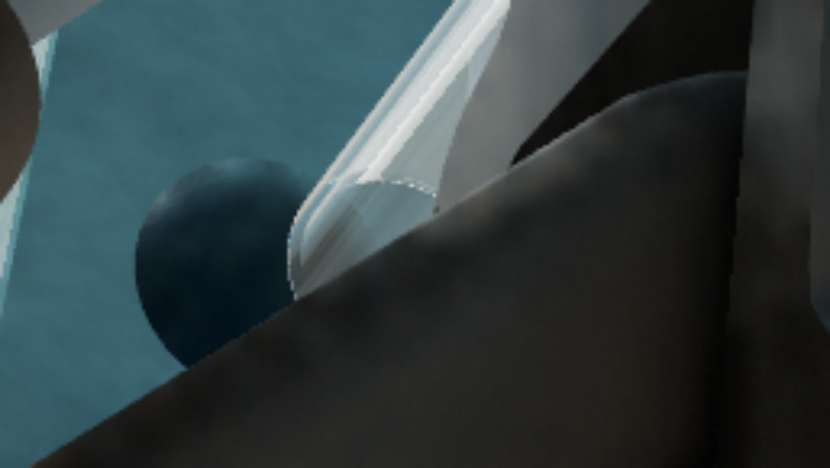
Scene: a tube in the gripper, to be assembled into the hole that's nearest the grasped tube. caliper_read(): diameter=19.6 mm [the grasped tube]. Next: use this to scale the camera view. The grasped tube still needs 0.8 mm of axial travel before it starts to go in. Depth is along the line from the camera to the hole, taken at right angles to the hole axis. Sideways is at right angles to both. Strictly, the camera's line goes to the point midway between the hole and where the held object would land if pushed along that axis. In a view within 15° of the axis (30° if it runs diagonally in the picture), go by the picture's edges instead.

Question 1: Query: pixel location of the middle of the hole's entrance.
[264, 275]

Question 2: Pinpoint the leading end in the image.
[401, 278]

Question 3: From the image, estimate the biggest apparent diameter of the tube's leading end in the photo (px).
247 px

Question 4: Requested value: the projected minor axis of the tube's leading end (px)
197 px

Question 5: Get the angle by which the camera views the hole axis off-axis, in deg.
35°

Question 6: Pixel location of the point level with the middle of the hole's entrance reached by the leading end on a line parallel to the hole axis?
[397, 283]

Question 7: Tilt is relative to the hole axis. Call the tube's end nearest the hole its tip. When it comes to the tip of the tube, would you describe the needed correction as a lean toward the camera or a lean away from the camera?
Away

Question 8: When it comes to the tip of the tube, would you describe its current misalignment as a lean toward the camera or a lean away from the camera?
Toward

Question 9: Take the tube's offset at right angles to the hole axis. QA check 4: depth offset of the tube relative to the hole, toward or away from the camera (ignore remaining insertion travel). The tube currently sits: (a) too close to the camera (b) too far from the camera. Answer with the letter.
b

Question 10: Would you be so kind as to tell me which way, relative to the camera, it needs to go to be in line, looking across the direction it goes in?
Toward the camera
